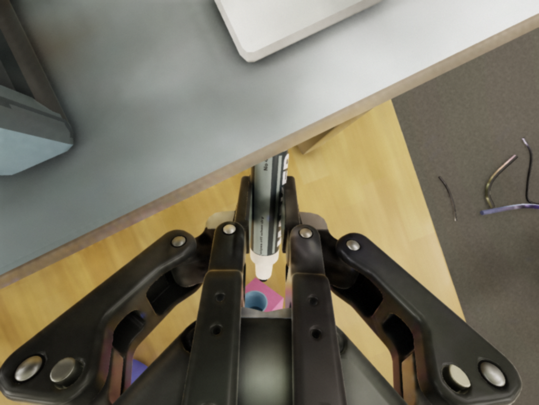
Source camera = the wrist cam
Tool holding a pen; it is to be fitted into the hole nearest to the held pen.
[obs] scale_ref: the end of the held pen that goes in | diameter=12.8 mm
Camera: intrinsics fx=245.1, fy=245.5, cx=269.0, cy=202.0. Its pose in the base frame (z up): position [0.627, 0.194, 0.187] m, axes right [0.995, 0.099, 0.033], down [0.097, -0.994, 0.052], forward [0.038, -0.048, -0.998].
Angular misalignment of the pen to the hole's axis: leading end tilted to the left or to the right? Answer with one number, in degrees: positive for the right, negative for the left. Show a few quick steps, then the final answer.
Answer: Leading end at [263, 279]
50 mm back along its center line: [266, 220]
If it were straight, that would be at [265, 223]
The difference has a component of 1.0 px to the right
At about 1.75 px/mm, that's 1.0 / 1.75 = 0.6 mm
Its rear end leans asin(0.6 / 50) = 1° that way, so its leading end points to the left
=> -1

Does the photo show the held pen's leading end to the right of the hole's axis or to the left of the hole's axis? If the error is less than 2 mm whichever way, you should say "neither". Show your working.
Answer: Leading end at [263, 279], hole at [254, 302]
Gap along the axis ≈ 26.2 mm
Pushed straight in, it lands at [262, 302]
Its miss has a component of 8.2 px to the right
Scale that way ≈ 1.35 px/mm
Offset = 8.2 / 1.35 = 6.1 mm
=> Right

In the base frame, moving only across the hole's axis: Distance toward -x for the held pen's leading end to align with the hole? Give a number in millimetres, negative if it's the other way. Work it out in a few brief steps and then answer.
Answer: Move to the right ≈ -6.1 mm, along [1.00, 0.08, 0.00]
Move further from the camera ≈ 0.2 mm, along [-0.05, 0.53, -0.85]
x: -6.1 × 1.0 + 0.2 × -0.05 = -6.1 mm
=> 6.1

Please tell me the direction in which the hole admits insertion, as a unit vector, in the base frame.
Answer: [0.07, -0.85, -0.53]

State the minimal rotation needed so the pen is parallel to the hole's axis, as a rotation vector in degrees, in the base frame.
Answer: [3, 0, 1]

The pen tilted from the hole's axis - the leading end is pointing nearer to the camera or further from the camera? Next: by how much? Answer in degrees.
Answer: Nearer, 3°

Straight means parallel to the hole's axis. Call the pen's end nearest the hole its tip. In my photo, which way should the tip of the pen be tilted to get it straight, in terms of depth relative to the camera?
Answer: Away from the camera

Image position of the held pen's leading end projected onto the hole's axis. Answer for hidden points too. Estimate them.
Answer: [254, 279]
